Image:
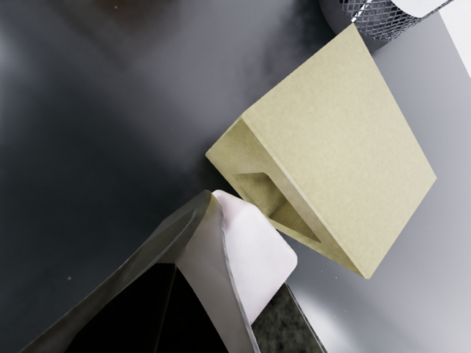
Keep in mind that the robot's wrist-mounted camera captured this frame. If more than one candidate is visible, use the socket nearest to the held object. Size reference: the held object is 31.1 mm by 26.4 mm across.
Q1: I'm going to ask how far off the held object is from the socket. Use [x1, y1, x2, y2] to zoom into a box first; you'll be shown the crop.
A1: [180, 110, 370, 300]
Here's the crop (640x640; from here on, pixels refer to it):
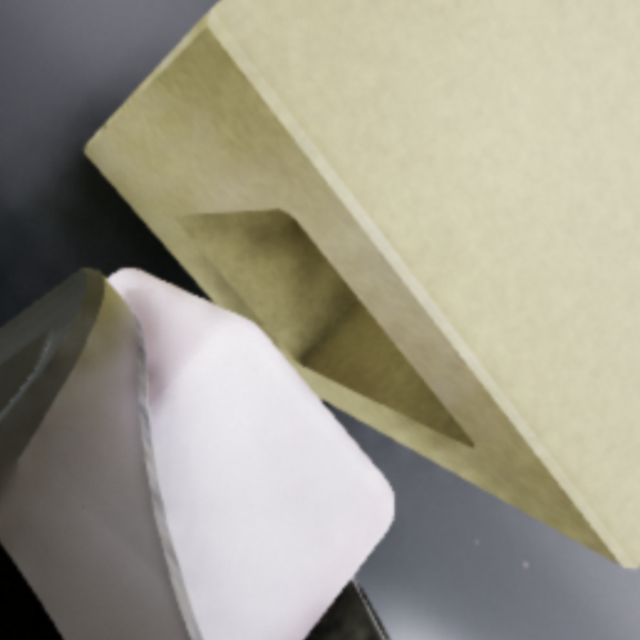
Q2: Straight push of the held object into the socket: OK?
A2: Not yet. Turn the held object 6° counterclockwise, as seen from its back end. Then guide it straight in.
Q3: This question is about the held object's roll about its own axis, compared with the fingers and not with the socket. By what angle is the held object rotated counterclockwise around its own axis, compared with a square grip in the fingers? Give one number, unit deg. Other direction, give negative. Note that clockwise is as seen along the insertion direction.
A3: +1
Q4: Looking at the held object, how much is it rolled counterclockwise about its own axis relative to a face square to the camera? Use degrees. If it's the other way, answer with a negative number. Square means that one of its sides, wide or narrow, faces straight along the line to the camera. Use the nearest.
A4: -32
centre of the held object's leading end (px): (246, 359)
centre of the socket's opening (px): (294, 309)
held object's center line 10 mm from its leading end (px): (181, 430)
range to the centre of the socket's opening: 6.4 cm
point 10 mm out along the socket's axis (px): (231, 374)
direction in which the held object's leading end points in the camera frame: [0.70, -0.67, 0.24]
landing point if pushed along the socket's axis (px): (294, 310)
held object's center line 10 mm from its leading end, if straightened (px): (180, 429)
